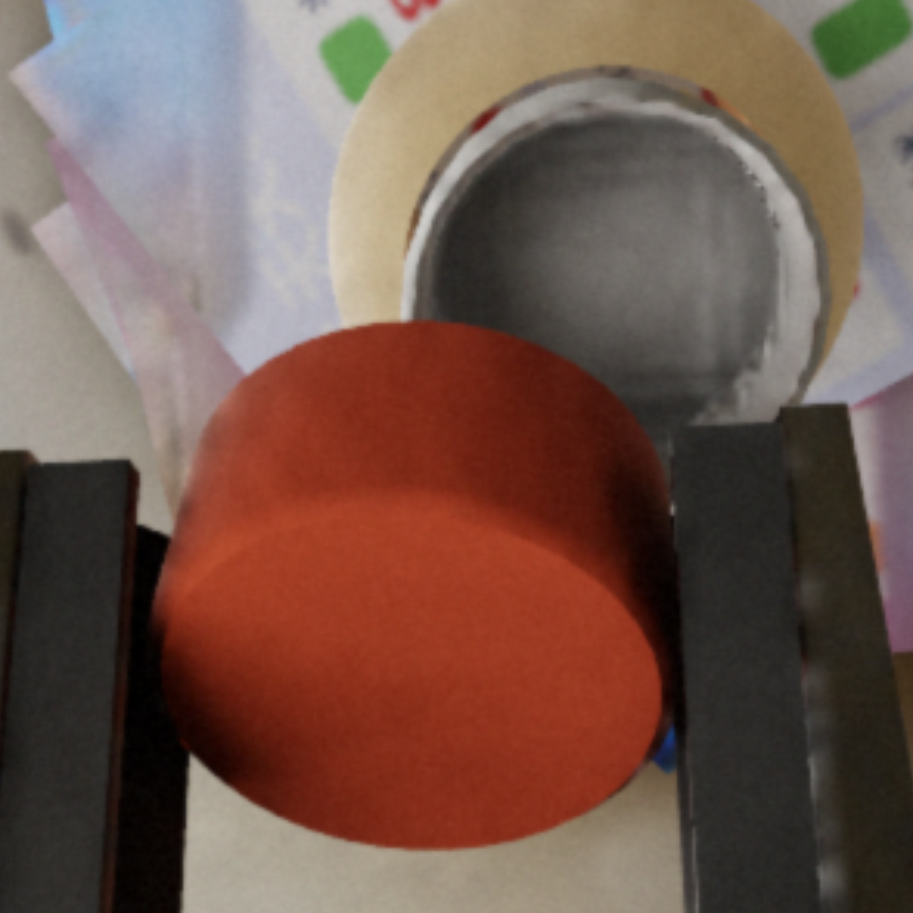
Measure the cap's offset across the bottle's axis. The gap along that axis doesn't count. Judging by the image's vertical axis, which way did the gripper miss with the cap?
Down
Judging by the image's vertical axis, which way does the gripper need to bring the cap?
Up
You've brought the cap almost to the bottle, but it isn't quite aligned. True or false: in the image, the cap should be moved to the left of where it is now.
False
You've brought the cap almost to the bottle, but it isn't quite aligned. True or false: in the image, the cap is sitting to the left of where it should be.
True
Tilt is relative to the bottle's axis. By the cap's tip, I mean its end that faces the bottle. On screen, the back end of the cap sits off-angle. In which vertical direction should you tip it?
Up
